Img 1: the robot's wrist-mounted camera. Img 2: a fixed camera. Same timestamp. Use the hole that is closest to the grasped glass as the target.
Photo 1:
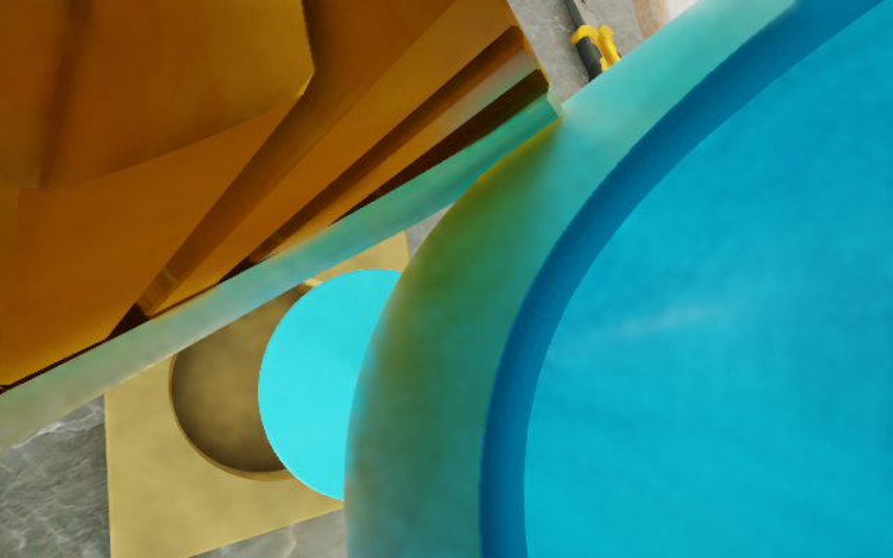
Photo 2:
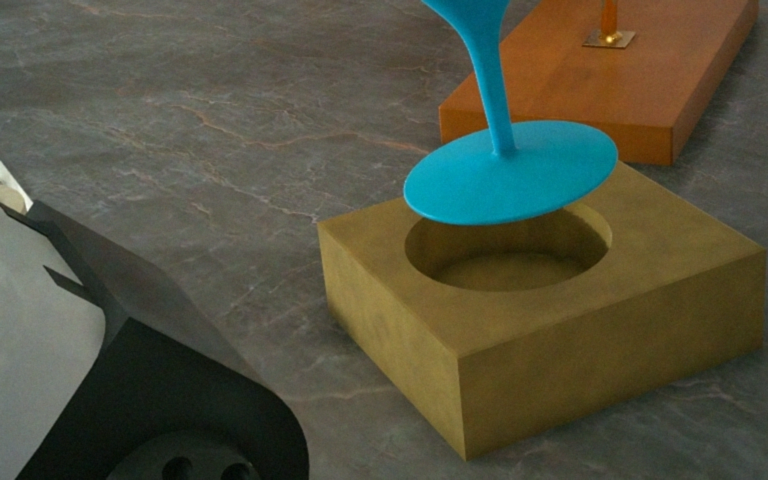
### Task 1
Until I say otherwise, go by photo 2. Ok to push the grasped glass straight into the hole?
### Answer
No. Tilt the grasped glass's back end 7.6° right, pivoting on its leading end. Move the grasped glass 2.3 mm left and 24.5 mm to the far side. Then guide it straight in.
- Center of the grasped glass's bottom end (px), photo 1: (380, 380)
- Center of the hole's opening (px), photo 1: (286, 371)
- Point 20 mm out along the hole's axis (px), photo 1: (296, 367)
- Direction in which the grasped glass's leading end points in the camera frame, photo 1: [-0.43, 0.12, 0.89]
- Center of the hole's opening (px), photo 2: (507, 238)
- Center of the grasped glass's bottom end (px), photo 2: (509, 172)
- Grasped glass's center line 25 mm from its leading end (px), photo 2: (496, 107)
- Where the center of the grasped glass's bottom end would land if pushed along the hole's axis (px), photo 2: (515, 270)
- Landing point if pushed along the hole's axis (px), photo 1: (346, 386)
